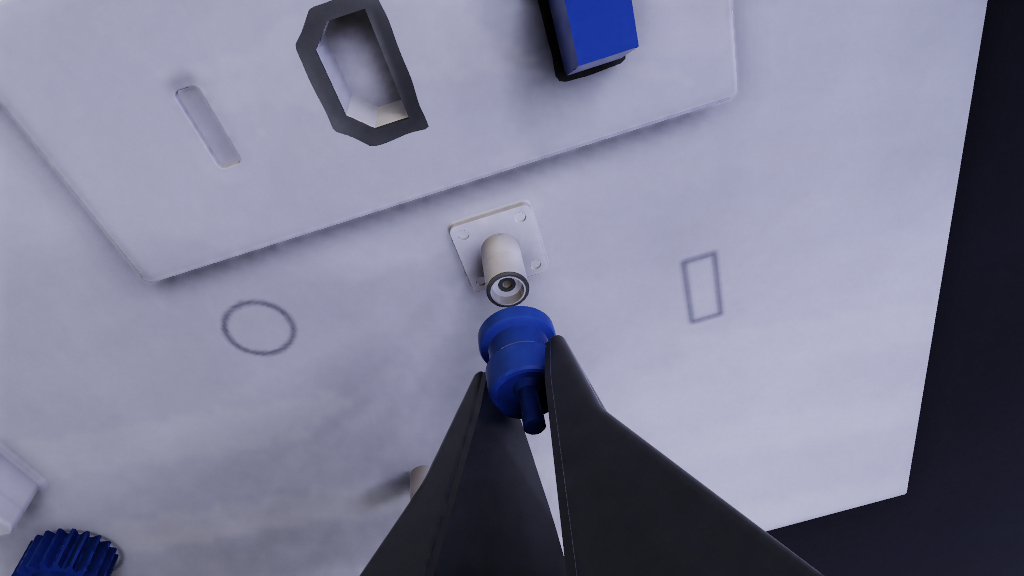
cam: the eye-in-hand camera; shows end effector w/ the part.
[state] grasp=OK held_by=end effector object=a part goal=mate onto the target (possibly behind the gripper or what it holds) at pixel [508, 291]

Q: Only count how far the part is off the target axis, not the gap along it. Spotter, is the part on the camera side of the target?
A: No

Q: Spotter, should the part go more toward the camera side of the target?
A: Yes

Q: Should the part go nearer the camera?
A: Yes

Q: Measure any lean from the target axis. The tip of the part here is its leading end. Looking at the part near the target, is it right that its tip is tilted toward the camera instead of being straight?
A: Yes

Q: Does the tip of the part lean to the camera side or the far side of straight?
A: It leans to the camera side, by 3°.
